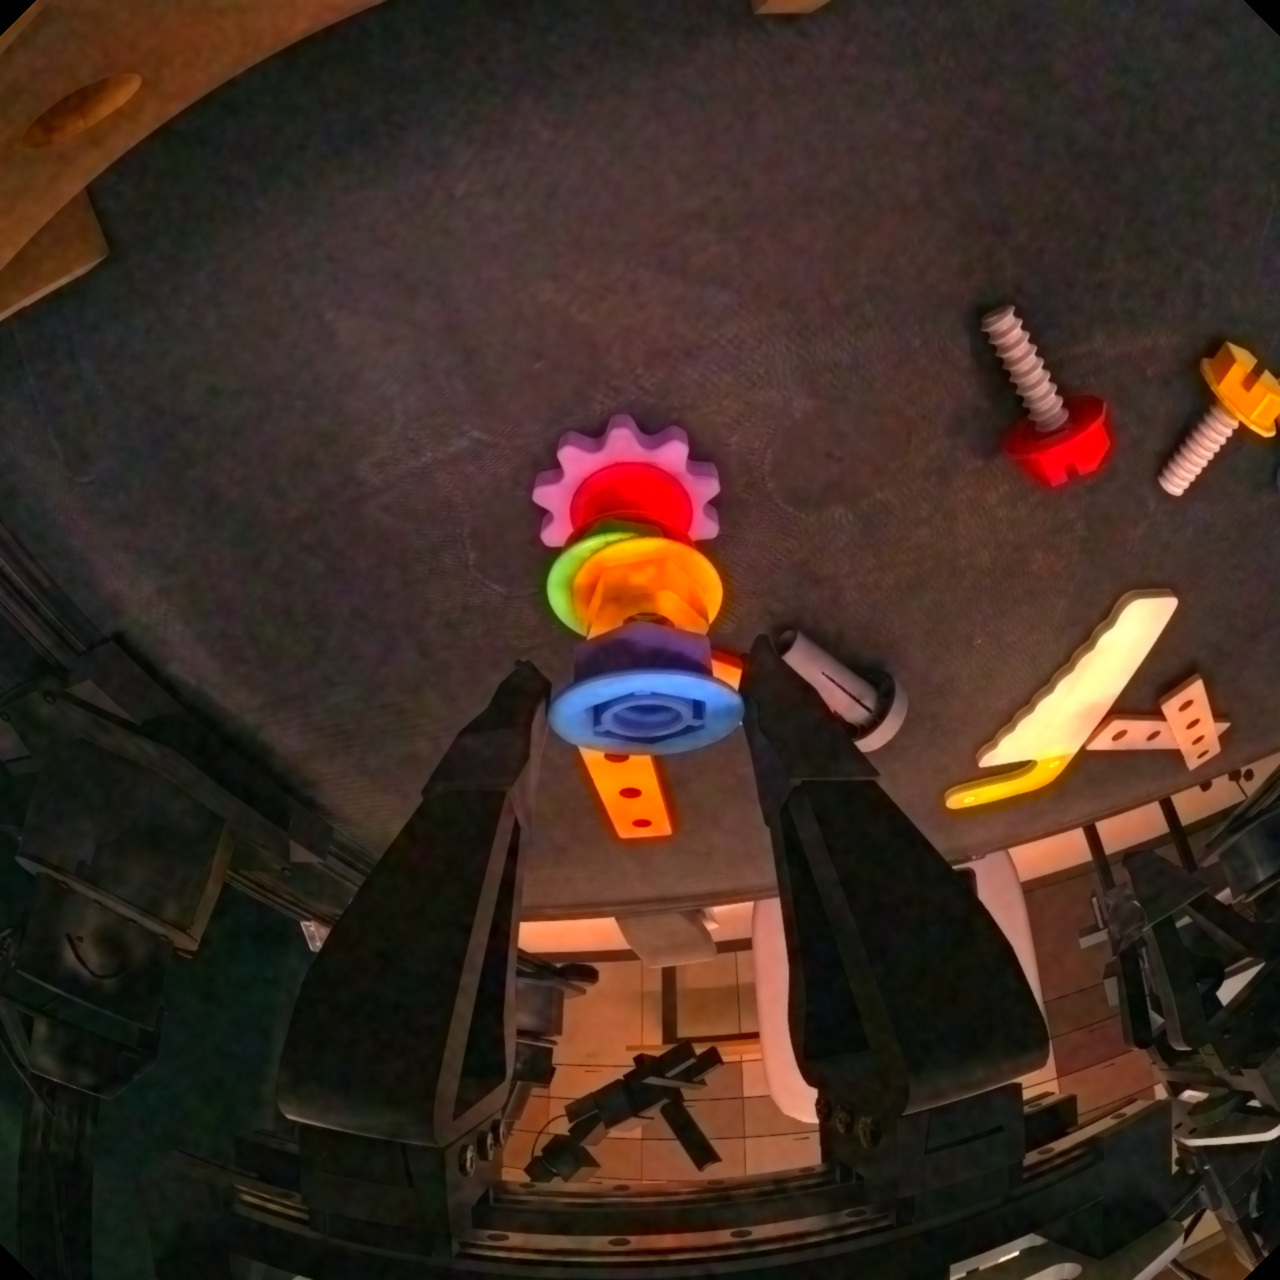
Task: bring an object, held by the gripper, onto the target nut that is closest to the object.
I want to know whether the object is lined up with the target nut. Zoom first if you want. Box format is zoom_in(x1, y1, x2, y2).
zoom_in(410, 400, 770, 760)
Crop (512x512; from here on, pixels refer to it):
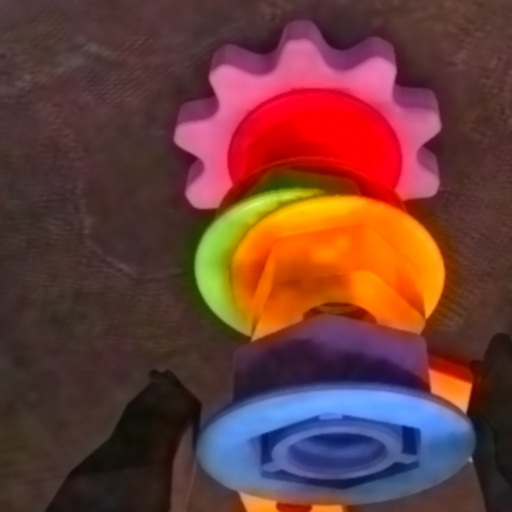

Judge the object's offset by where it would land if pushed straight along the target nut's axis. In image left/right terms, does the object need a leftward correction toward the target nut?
No

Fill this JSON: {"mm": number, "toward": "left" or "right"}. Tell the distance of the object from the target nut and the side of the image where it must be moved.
{"mm": 1, "toward": "right"}

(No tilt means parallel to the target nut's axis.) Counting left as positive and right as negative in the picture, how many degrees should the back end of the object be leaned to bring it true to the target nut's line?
1.7°

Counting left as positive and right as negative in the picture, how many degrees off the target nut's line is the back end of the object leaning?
-1.7°
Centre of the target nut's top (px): [337, 333]

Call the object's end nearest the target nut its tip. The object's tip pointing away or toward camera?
toward

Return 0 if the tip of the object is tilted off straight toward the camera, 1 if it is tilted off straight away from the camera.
0
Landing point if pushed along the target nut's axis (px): [332, 287]
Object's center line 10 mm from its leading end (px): [335, 438]

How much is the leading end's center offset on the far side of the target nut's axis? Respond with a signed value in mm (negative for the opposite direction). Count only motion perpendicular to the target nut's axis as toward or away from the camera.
-10
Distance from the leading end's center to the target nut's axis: 10 mm
